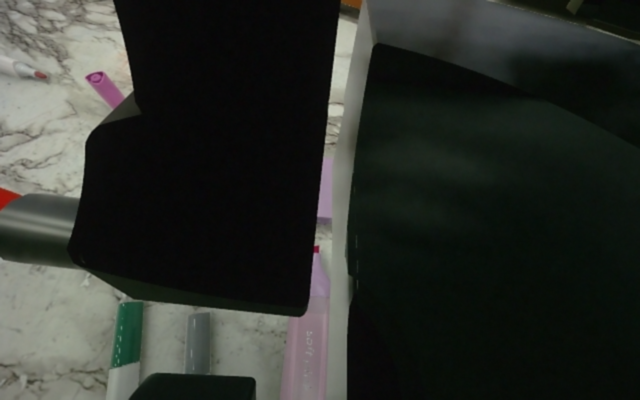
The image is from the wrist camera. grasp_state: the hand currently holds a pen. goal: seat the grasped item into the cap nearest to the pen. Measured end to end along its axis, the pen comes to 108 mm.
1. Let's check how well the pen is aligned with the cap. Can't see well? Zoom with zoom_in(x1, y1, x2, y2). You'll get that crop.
zoom_in(270, 180, 370, 280)
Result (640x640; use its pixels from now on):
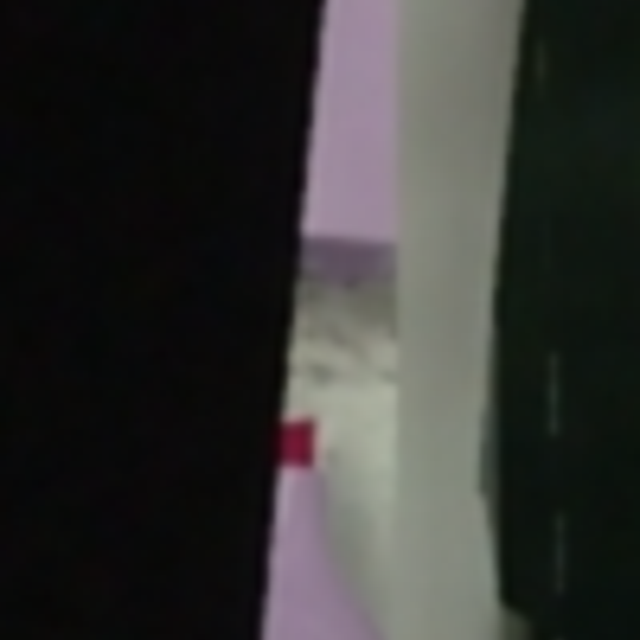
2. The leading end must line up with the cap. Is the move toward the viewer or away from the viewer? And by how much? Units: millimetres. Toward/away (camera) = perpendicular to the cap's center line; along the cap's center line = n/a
Hard to tell from this view: somewhere between 5.0 mm toward and 6.0 mm away. A closer look or another angle would help.
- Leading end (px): [296, 415]
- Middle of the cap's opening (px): [347, 258]
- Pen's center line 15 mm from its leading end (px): [285, 567]
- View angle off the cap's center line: 74 degrees
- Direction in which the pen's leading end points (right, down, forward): [0.07, -0.91, 0.40]
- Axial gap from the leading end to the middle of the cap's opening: 16.1 mm
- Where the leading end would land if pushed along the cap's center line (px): [307, 261]
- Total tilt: 3 degrees
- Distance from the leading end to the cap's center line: 4.7 mm
